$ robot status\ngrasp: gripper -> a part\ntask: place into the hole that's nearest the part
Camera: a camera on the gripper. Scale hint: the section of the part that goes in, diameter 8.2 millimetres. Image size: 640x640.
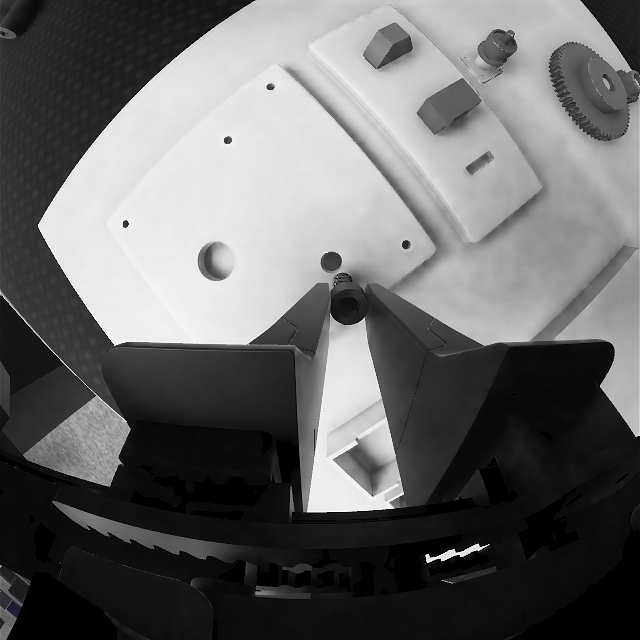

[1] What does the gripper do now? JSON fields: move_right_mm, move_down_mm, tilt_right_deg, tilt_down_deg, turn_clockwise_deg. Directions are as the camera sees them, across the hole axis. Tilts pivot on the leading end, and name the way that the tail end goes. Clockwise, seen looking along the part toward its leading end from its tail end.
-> {"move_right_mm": -4.3, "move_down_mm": -7.8, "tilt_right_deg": -3, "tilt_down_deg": -10, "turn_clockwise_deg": 0}
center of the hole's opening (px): (331, 262)
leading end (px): (342, 281)
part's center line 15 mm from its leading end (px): (345, 294)
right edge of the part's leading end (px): (352, 281)
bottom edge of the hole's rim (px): (331, 273)
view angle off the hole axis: 4 degrees
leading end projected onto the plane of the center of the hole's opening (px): (342, 281)
